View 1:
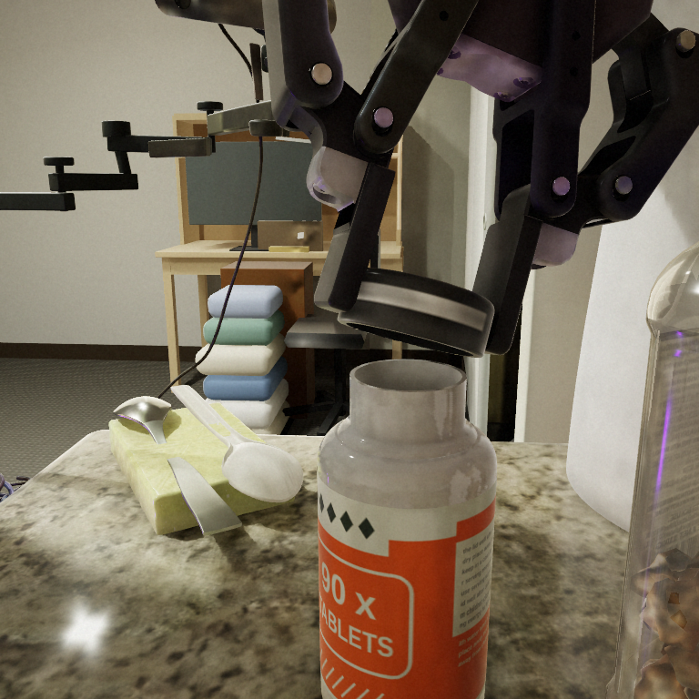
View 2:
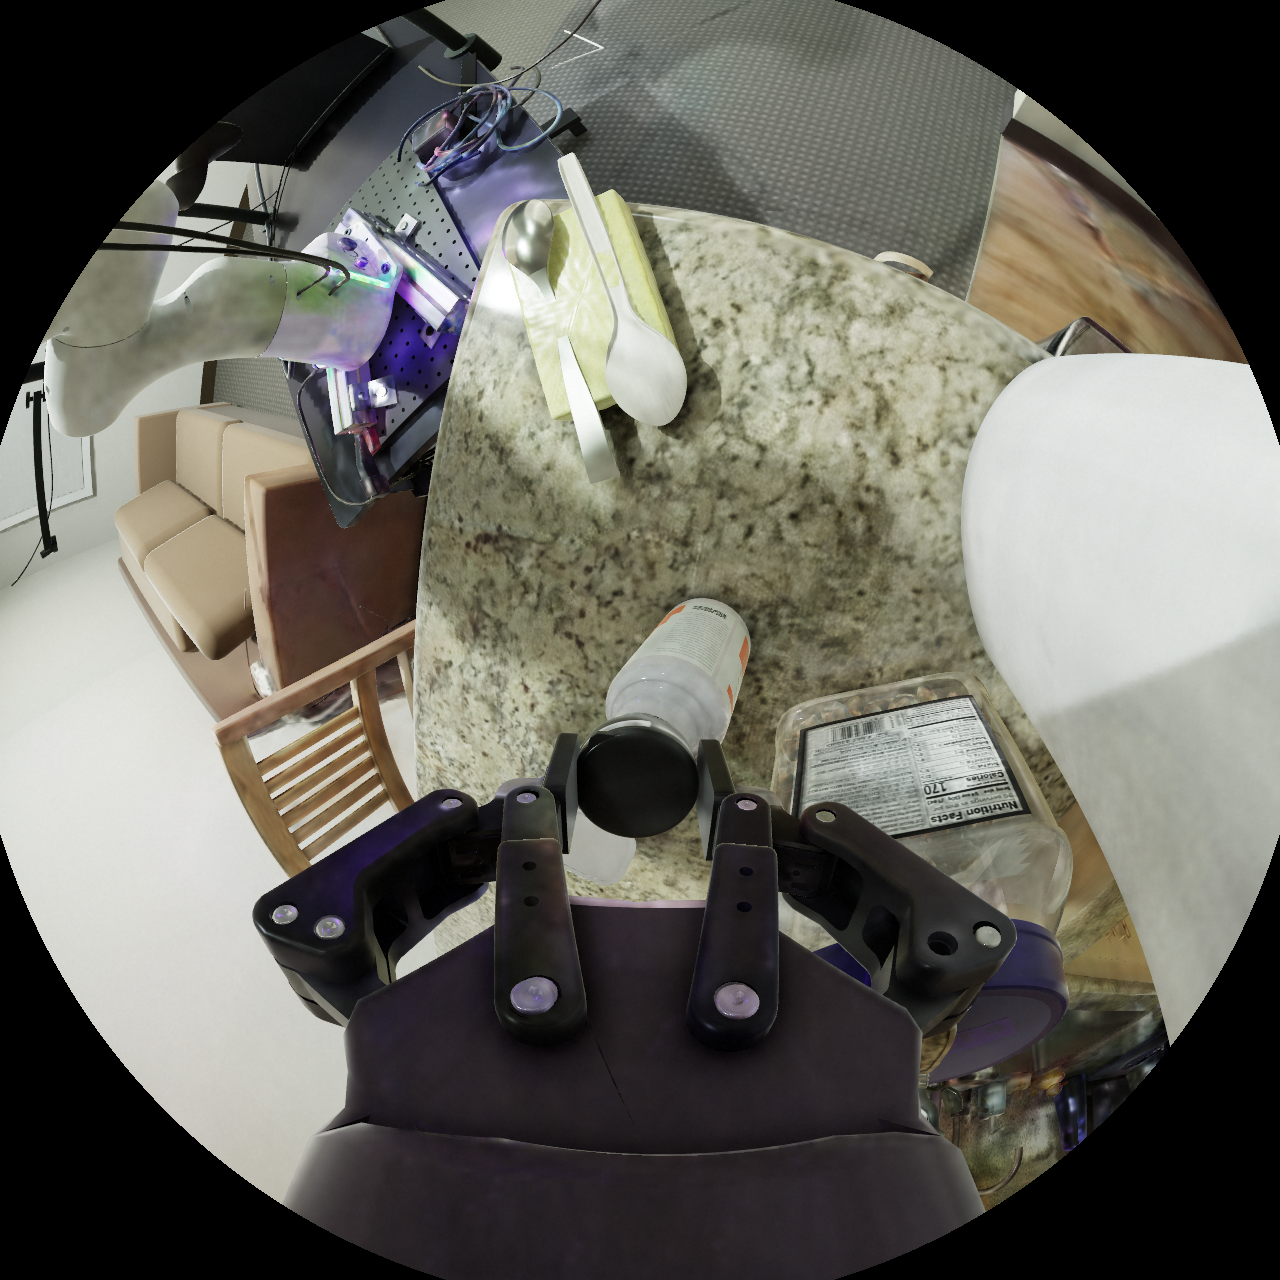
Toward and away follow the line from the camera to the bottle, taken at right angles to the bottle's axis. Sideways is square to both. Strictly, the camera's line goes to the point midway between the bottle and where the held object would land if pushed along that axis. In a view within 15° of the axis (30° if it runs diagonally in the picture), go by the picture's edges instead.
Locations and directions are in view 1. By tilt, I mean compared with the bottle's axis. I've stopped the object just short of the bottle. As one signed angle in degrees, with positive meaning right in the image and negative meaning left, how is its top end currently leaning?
13°

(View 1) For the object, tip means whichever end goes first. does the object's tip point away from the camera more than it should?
no
